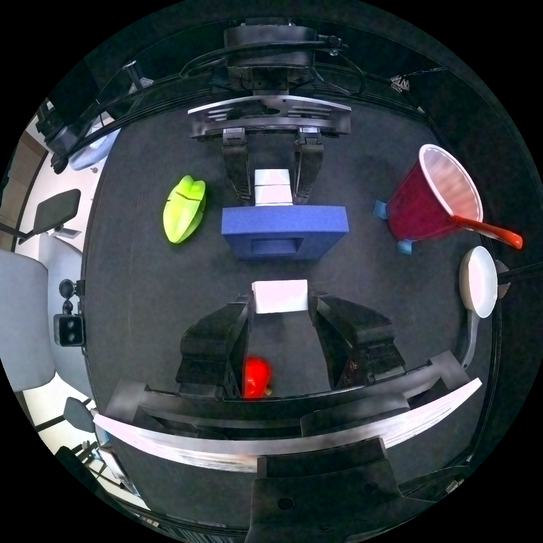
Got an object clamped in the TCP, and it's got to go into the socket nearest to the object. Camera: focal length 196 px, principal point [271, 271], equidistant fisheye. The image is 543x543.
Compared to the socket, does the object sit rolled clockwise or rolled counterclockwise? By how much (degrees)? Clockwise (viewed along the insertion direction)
clockwise, 8°
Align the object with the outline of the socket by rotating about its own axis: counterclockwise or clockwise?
counterclockwise
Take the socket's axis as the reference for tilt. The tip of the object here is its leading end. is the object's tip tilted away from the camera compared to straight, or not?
no
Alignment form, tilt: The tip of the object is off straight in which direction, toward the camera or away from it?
The tip is off straight by 5° toward the camera.
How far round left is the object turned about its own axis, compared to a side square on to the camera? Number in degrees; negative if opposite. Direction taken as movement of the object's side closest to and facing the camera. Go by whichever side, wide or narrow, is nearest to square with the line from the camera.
-11
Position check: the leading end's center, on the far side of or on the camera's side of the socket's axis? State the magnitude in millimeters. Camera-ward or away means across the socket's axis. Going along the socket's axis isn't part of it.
Unclear from this view: somewhere between 16.0 mm to the camera's side and 4.0 mm to the camera's side. A closer look or another angle would help.
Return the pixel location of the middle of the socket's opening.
[275, 246]
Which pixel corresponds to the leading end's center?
[277, 281]
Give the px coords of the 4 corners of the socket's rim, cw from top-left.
[247, 238], [304, 237], [296, 252], [251, 254]
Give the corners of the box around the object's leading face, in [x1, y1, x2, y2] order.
[251, 279, 308, 283]
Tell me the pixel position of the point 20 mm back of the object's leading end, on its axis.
[278, 307]
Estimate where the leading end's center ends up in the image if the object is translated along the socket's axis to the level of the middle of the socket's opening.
[275, 243]
